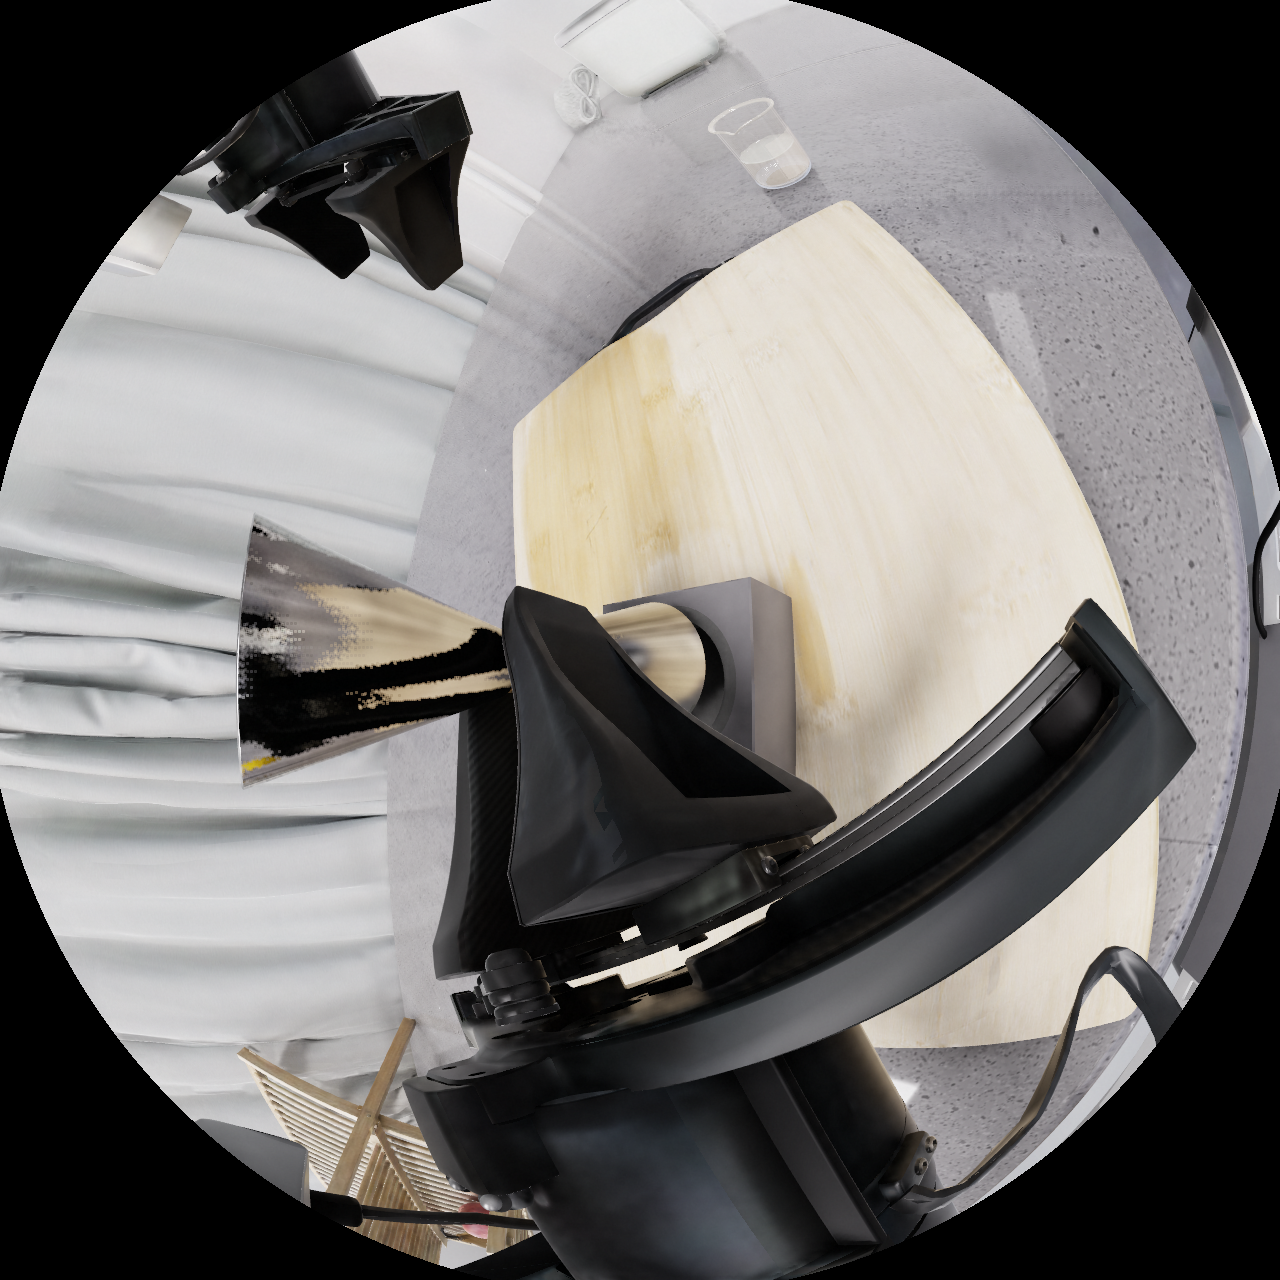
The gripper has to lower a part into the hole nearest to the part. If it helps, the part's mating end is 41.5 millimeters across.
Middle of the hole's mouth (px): [666, 683]
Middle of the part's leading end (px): [649, 667]
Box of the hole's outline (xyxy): [618, 618, 724, 749]
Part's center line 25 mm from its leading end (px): [593, 666]
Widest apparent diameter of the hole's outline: 132 px
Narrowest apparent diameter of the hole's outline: 105 px
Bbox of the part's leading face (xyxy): [602, 603, 705, 733]
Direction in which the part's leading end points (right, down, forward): [0.63, 0.06, 0.77]
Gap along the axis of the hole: 5.9 mm
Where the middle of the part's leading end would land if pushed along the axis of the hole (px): [661, 668]
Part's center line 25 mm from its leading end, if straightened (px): [592, 662]
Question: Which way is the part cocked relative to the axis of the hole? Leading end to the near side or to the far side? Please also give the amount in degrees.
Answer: Far side, 2°
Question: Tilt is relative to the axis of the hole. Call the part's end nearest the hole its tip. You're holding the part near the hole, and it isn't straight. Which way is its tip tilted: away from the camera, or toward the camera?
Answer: away
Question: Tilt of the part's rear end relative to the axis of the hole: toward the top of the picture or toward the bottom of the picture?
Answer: Down
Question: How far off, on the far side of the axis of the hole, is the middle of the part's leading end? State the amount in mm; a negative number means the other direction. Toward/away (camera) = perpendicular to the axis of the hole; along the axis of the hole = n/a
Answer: 2.8
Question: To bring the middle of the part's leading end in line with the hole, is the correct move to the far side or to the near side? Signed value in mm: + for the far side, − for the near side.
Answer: -2.8
